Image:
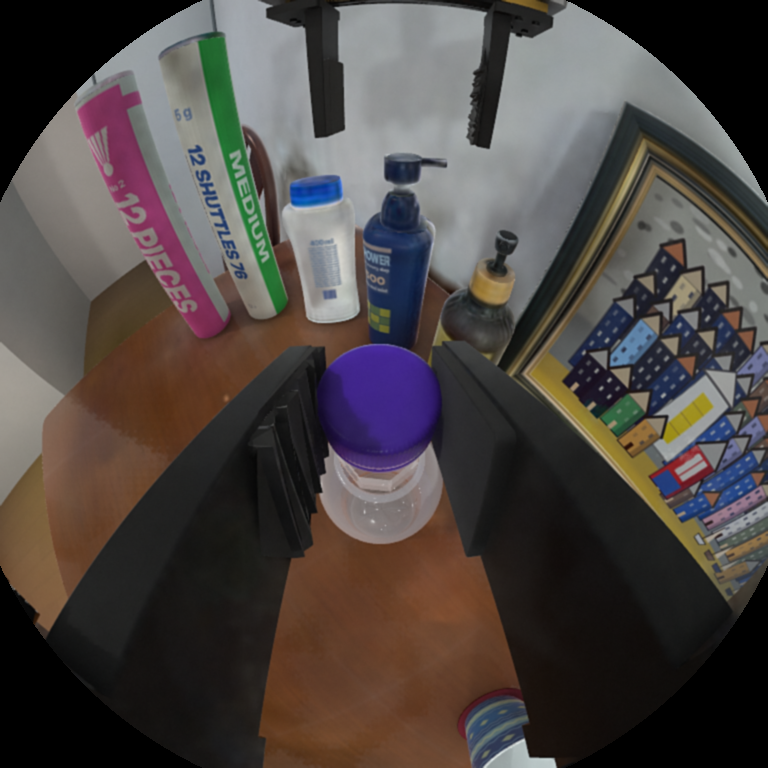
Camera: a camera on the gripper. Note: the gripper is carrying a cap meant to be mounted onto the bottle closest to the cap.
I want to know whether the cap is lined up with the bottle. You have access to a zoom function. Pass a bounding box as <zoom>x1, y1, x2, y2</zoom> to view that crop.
<zoom>280, 340, 470, 530</zoom>
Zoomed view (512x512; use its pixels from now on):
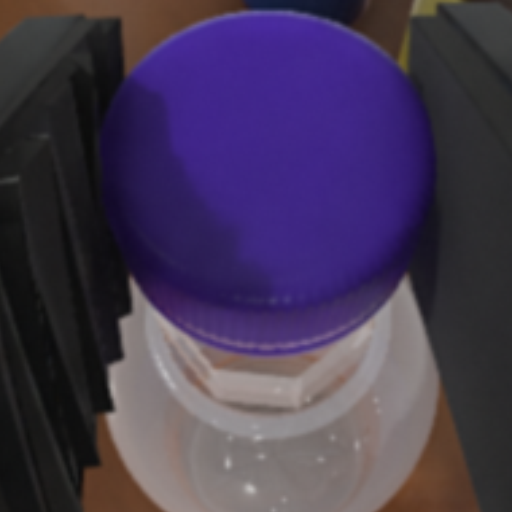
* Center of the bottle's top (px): (265, 280)
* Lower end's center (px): (268, 219)
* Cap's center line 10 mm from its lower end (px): (267, 173)
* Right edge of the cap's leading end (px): (411, 214)
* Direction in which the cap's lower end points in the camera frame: [-0.01, 0.53, 0.85]
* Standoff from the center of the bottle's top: 5 mm
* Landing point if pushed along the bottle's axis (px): (268, 236)
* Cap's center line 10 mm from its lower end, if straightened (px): (267, 178)
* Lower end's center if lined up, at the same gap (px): (265, 265)
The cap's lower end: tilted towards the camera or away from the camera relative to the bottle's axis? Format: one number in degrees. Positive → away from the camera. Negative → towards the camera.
-3
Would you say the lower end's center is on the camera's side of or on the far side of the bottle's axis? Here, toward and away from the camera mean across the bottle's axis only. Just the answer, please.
Far side
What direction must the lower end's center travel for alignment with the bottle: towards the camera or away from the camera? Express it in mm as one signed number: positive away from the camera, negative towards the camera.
-5
